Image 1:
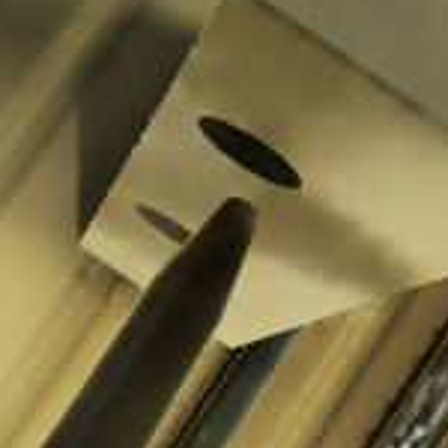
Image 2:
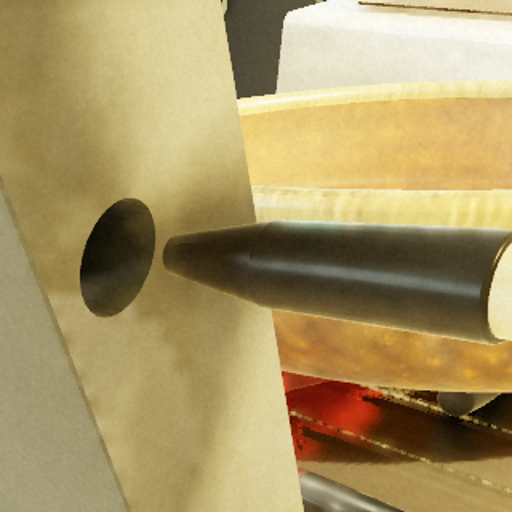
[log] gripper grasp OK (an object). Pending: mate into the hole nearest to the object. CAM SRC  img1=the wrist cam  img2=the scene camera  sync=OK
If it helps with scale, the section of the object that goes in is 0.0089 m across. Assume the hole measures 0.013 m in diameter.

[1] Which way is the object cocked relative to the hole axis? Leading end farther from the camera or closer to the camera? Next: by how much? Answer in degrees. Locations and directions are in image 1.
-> Farther, 10°
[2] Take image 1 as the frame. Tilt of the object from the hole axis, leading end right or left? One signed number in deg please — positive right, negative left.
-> -1
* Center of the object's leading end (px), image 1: [244, 206]
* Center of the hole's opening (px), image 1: [249, 153]
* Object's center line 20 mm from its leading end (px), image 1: [147, 362]
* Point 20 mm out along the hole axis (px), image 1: [146, 308]
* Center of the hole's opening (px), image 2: [118, 258]
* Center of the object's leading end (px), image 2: [172, 254]
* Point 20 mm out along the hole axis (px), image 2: [286, 304]
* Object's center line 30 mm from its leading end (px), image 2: [461, 283]
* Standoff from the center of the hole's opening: 5.1 mm
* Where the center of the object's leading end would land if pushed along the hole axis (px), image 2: [133, 244]
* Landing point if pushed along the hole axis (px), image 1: [270, 167]
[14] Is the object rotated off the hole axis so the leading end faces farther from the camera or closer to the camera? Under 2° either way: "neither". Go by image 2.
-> Farther
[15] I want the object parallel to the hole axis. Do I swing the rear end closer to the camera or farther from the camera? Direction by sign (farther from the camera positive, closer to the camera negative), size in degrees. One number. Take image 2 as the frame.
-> 7
